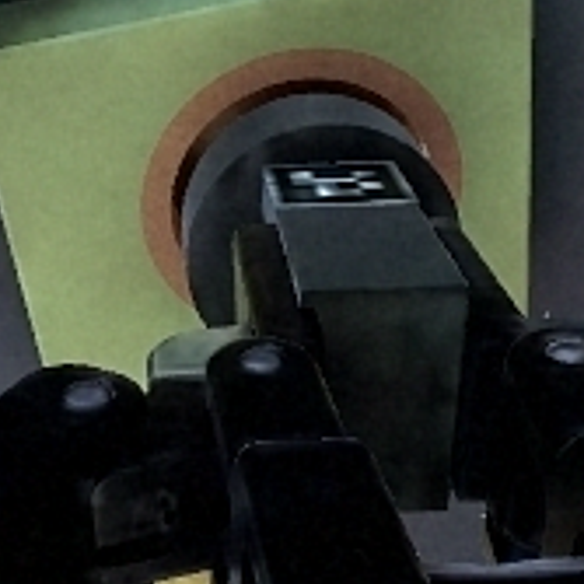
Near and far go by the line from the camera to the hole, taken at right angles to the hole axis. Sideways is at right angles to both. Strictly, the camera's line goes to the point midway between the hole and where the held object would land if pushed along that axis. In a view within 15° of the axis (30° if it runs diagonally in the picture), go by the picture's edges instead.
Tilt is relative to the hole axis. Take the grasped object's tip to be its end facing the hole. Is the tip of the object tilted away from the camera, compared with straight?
Yes
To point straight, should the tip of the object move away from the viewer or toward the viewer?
toward
